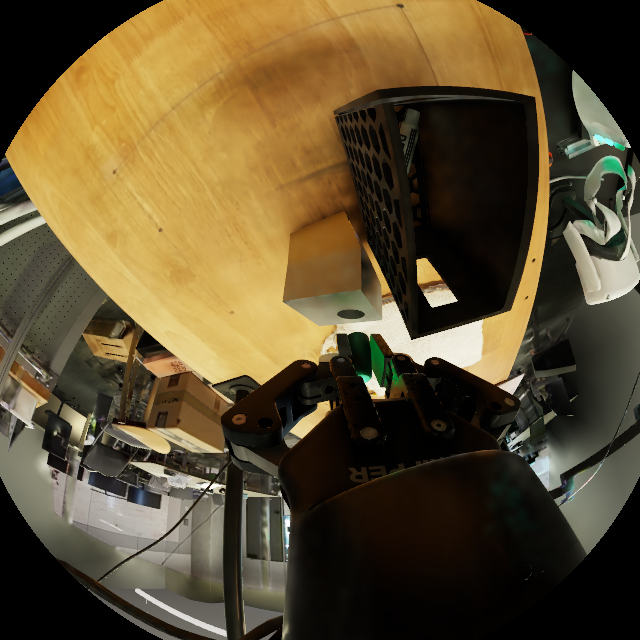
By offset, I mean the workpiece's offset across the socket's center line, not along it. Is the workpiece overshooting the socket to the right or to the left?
right
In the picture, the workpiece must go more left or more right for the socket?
More left
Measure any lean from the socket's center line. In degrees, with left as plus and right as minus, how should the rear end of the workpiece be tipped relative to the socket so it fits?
+3°
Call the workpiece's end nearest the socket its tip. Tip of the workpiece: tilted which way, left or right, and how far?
3° to the left
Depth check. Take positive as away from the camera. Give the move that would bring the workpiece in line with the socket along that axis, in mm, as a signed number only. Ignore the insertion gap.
+7.9
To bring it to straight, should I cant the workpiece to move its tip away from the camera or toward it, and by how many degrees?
Tip toward the camera, 26°
